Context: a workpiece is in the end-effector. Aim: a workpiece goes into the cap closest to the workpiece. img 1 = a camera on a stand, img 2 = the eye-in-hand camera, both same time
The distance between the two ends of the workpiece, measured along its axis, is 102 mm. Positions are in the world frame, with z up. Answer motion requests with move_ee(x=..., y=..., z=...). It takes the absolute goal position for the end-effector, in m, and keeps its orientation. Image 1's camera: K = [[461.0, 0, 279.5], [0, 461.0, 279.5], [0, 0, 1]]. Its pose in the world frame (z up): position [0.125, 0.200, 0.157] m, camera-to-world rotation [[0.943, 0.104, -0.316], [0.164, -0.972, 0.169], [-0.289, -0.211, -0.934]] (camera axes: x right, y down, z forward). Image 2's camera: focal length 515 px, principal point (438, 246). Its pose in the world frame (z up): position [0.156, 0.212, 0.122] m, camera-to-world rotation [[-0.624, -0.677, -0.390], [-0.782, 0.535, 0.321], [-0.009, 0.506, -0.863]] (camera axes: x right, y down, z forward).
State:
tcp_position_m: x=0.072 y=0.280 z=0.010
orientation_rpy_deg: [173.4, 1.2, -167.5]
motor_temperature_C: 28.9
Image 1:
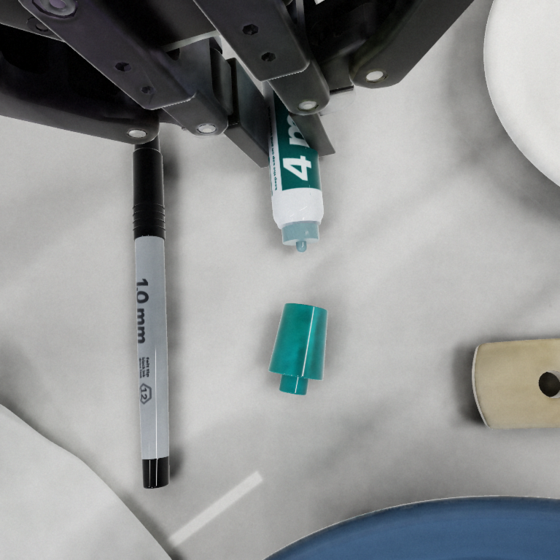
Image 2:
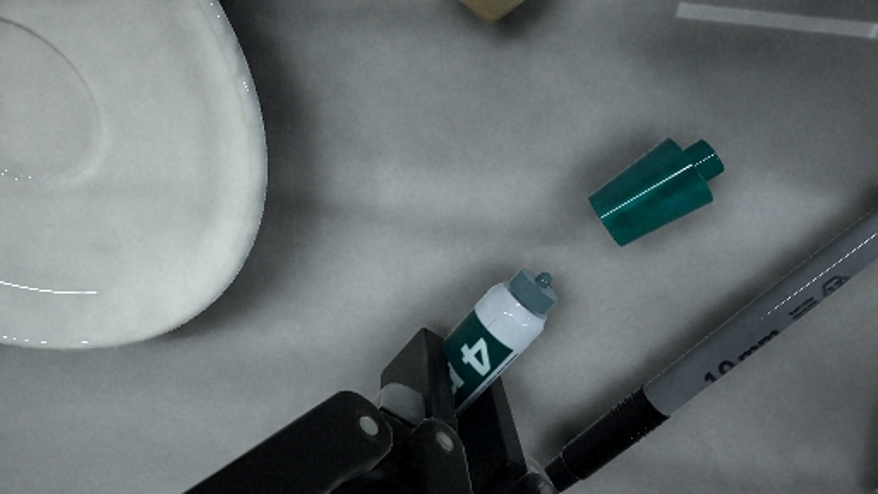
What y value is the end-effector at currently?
0.280 m
